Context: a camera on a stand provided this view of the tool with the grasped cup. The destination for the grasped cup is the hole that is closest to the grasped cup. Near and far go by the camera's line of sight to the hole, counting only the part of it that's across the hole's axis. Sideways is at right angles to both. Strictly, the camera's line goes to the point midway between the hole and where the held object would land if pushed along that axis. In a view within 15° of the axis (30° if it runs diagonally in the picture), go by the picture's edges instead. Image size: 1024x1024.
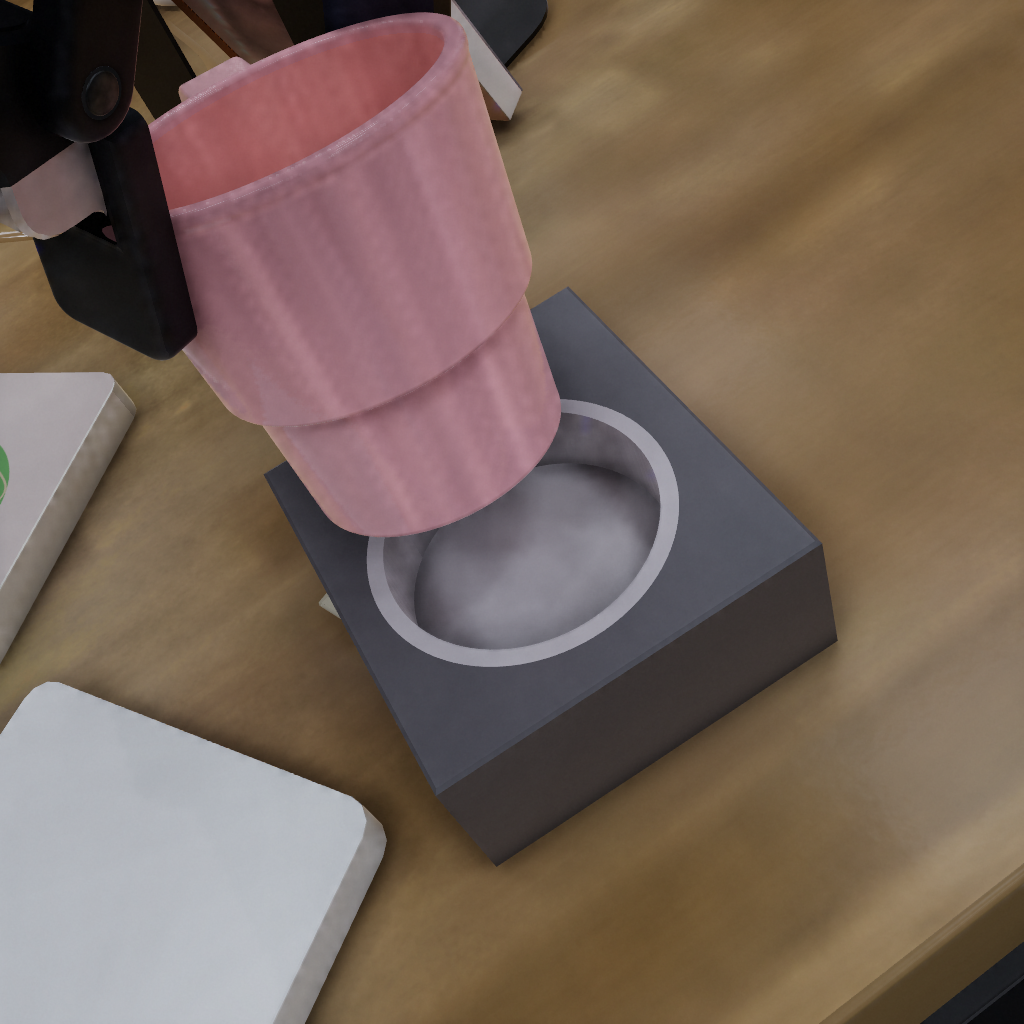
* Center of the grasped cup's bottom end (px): [439, 449]
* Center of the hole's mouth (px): [517, 522]
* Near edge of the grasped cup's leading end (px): [474, 517]
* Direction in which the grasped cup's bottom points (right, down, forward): [0.35, 0.73, 0.59]
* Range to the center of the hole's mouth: 20.9 cm
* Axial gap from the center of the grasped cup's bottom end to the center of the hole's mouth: 11.0 mm
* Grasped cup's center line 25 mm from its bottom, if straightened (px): [388, 354]
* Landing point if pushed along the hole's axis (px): [459, 486]

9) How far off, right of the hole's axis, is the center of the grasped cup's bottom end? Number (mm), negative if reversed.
-6.3

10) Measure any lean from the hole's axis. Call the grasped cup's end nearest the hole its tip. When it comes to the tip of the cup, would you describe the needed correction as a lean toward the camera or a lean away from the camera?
Away

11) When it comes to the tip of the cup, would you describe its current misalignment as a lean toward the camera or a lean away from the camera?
Toward

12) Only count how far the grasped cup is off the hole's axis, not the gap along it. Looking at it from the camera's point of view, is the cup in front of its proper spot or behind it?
behind
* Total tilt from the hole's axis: 13°
